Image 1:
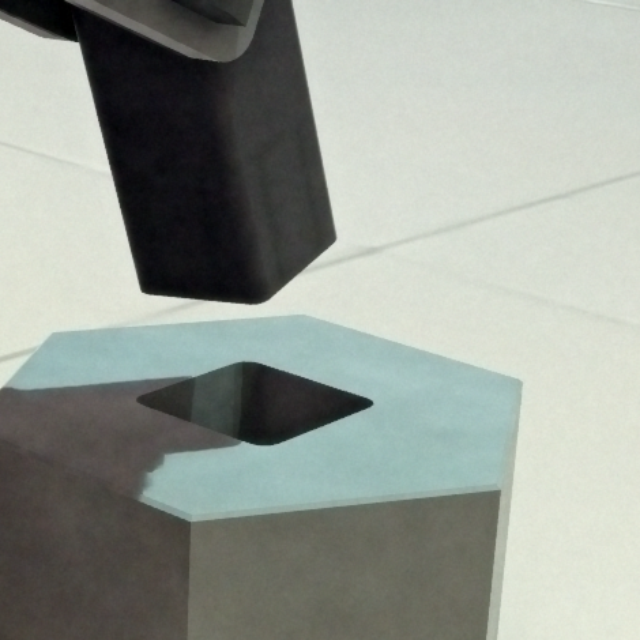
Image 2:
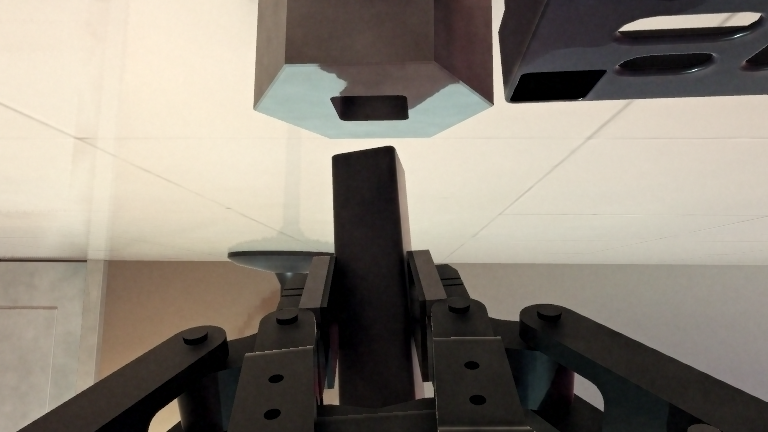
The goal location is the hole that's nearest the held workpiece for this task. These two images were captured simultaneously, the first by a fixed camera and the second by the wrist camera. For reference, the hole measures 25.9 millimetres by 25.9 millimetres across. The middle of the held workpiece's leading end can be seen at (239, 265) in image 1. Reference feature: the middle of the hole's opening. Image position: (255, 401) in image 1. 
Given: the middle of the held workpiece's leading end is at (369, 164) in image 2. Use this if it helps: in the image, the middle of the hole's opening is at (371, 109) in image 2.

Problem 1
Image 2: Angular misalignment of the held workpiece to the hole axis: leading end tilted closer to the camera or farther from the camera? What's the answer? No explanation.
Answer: farther

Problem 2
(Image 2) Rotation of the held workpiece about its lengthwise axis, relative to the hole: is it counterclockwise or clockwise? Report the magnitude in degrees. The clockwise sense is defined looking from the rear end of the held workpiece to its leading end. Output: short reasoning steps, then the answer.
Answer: Across its leading end, its midline runs from (339, 169) to (400, 159)
Matched to the hole, that would run from (338, 167) to (400, 161)
So it's rolled about 8° counterclockwise
Answer: counterclockwise, 8°

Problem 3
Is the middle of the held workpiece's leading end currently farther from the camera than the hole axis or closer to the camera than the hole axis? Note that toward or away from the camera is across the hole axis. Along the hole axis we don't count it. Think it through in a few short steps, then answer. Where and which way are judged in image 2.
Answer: Image 2: leading end at (369, 164), hole at (371, 109)
Image 1: leading end at (239, 265), hole at (255, 401)
Let g be the gap along the axis, d the offset away from image 2's camera, and s the offset to the right in image 2
s ≈ -0.4 mm
In image 2 it looks 18.4 mm out along the axis: 0.94 g + 0.33 d = 18.4
In image 1 it looks -3.0 mm across the axis (right is positive): 0.72 d - 0.69 s = -3.0
Solving: g = 21.2 mm, d = -4.6 mm
Answer: closer

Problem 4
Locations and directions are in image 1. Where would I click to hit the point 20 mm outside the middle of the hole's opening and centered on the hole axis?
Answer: (261, 267)

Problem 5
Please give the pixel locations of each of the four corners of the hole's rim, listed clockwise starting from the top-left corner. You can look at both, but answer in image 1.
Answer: (128, 399), (246, 358), (381, 402), (265, 449)

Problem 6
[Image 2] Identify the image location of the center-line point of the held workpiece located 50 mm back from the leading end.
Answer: (378, 310)

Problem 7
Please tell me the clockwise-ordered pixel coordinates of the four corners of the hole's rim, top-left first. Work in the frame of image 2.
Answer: (328, 96), (406, 94), (409, 120), (340, 121)

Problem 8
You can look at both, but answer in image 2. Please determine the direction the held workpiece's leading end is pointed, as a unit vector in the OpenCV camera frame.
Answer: [-0.06, -0.92, 0.39]

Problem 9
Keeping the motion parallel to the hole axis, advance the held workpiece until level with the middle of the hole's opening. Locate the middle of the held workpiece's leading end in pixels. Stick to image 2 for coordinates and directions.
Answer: (370, 104)

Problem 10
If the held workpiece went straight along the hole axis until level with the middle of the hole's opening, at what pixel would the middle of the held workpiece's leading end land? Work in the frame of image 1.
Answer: (233, 409)
